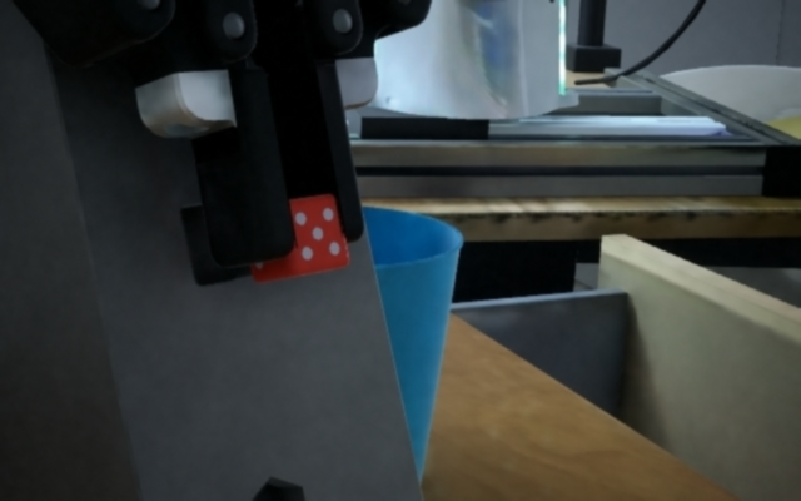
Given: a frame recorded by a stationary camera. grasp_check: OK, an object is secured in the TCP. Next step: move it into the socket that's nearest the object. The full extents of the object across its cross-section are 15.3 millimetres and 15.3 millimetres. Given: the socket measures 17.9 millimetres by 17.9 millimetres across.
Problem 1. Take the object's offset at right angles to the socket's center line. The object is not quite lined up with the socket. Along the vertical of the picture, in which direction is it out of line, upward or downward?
Downward
